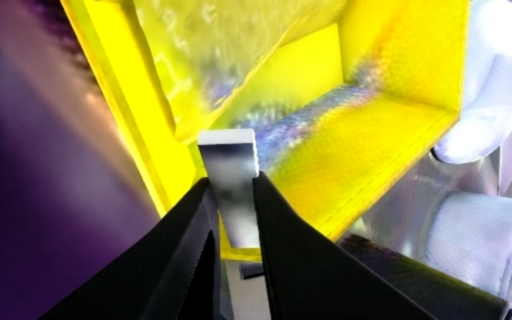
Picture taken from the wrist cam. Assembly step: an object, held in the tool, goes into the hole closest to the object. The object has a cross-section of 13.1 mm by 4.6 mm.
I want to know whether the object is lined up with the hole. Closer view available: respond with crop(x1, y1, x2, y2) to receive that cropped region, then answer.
crop(150, 150, 320, 320)
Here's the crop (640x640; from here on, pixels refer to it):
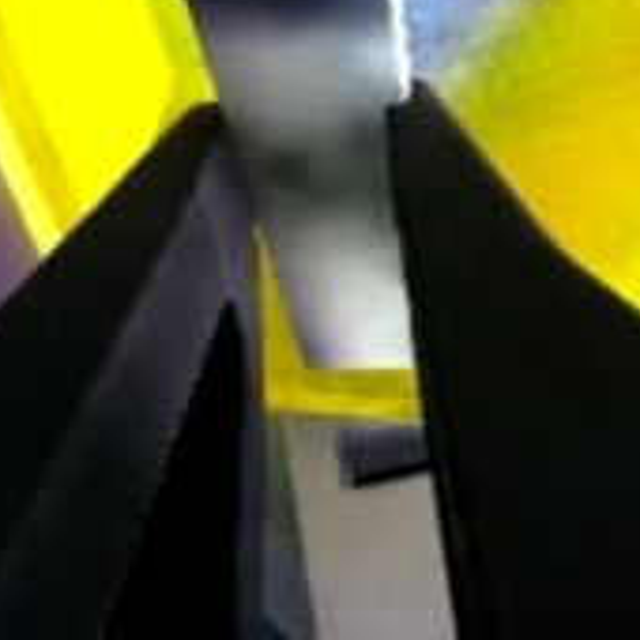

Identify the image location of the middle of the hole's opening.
(402, 446)

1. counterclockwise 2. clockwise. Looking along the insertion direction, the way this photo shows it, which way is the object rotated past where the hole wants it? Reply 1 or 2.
2

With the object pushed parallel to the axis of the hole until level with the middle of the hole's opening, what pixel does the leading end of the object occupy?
(388, 412)

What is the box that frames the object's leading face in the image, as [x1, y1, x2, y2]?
[303, 323, 441, 369]

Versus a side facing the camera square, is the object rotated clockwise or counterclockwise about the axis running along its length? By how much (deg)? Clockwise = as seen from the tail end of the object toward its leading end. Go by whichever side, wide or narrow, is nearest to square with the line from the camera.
Clockwise, 13°

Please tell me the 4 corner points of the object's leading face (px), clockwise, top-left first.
(307, 325), (441, 323), (441, 368), (303, 369)

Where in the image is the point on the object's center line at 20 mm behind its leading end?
(349, 239)

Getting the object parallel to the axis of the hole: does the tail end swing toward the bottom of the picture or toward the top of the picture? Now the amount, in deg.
Down, 11°

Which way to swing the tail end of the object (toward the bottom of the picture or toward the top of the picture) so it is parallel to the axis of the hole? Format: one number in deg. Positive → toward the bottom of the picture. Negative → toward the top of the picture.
11

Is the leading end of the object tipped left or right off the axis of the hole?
Right

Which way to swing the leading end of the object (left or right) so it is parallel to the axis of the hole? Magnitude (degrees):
Left, 2°

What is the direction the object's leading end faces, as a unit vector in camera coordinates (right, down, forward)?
[0.08, 0.64, 0.77]

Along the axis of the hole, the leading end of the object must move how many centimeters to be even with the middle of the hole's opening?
Unclear when looking along the axis: about 2.00 to 3.60 cm. A look from the side would help.

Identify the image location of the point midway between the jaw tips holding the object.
(319, 152)

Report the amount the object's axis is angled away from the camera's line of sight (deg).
26°

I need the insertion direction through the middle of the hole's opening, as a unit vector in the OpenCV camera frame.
[0.04, 0.47, 0.88]

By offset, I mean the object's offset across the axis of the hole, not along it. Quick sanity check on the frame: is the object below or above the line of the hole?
Above

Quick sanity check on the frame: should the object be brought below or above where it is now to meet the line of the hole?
Below

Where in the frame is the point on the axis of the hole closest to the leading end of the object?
(390, 387)

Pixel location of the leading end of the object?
(373, 346)
